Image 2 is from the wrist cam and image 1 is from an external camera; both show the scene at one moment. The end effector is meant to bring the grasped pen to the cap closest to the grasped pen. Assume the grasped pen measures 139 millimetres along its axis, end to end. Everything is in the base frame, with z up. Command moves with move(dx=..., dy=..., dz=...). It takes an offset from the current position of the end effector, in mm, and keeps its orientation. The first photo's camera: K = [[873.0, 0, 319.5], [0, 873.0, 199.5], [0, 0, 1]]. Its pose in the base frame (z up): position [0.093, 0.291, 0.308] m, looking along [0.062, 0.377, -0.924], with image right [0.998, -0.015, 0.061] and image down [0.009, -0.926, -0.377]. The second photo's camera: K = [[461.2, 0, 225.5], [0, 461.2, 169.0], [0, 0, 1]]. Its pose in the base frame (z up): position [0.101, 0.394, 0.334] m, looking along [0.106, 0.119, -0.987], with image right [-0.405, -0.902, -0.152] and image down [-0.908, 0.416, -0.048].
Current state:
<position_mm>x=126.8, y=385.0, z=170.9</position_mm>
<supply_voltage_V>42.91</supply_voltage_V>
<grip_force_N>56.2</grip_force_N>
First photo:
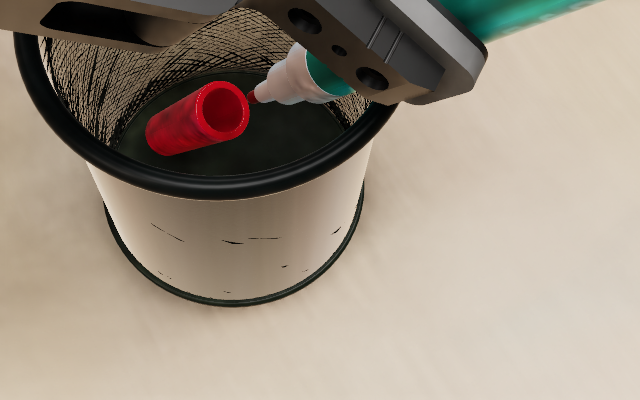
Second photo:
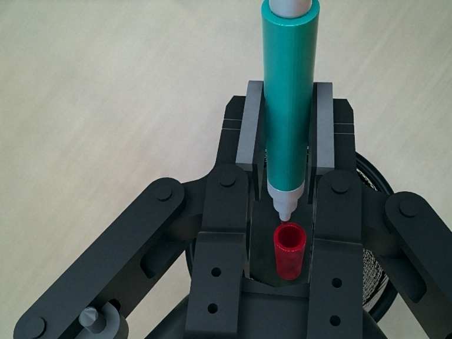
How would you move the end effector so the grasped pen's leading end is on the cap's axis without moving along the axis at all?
move(dx=-2.6, dy=-1.8, dz=0.9)
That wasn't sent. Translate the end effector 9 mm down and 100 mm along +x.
move(dx=100.0, dy=0.0, dz=-9.0)
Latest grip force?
56.2 N
